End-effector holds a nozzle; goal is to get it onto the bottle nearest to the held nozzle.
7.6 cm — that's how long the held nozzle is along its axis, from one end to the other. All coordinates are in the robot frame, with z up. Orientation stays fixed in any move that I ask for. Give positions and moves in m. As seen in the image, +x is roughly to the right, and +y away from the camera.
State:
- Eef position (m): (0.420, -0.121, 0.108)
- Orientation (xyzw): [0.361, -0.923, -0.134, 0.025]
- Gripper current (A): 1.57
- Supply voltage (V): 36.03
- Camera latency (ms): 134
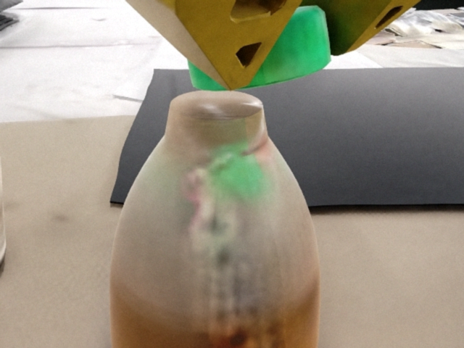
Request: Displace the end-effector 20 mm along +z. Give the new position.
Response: (0.420, -0.121, 0.128)
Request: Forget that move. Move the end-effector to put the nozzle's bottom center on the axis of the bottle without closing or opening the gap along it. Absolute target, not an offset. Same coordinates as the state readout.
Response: (0.410, -0.111, 0.108)
